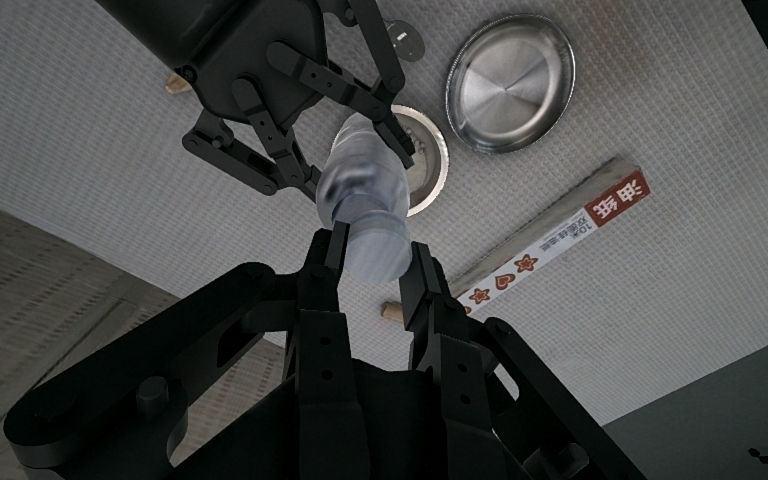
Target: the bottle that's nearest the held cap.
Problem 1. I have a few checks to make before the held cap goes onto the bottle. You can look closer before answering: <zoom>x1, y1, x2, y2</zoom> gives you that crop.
<zoom>320, 180, 460, 320</zoom>
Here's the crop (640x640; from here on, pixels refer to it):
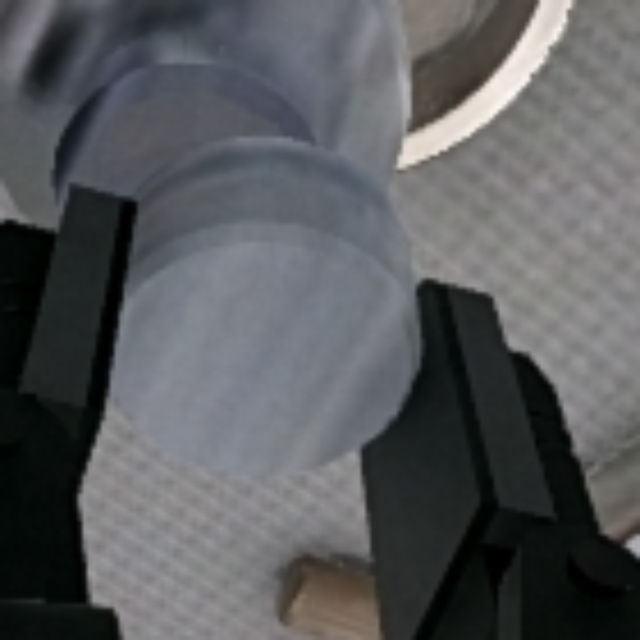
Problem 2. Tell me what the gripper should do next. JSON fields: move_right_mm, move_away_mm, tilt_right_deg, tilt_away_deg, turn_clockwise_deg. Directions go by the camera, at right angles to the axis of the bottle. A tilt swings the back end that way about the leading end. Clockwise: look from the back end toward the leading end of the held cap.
{"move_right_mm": -8.4, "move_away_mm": 0.7, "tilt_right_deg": 0, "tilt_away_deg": -4, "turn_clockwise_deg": 0}
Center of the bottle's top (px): (183, 248)
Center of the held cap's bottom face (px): (261, 264)
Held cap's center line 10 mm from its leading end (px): (260, 323)
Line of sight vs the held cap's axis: 36 deg
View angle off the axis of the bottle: 31 deg
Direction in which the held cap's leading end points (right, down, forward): [0.00, -0.59, 0.81]
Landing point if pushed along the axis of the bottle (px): (261, 247)
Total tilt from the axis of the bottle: 4 deg
